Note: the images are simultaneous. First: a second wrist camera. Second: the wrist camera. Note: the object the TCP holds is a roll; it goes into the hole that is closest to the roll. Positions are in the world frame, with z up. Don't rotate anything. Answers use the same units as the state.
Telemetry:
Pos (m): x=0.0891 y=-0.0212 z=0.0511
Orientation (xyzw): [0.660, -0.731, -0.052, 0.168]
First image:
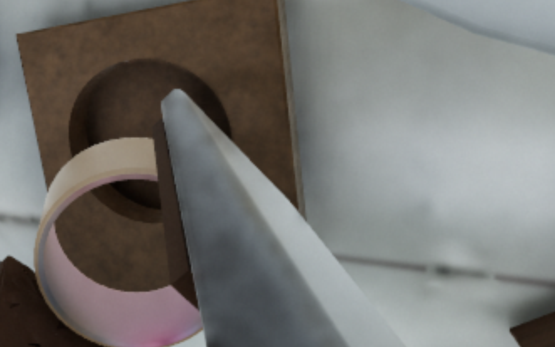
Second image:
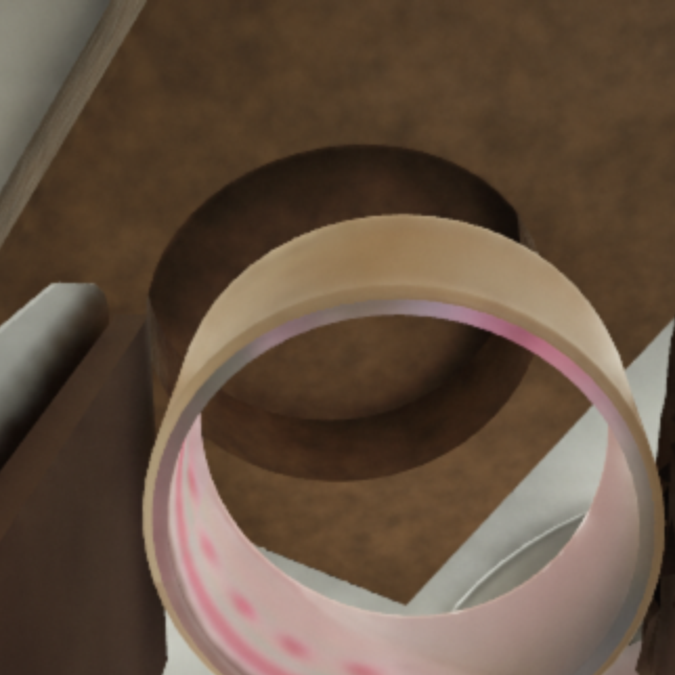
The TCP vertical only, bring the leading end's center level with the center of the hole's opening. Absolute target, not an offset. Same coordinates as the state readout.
x=0.0891 y=-0.0212 z=0.0215
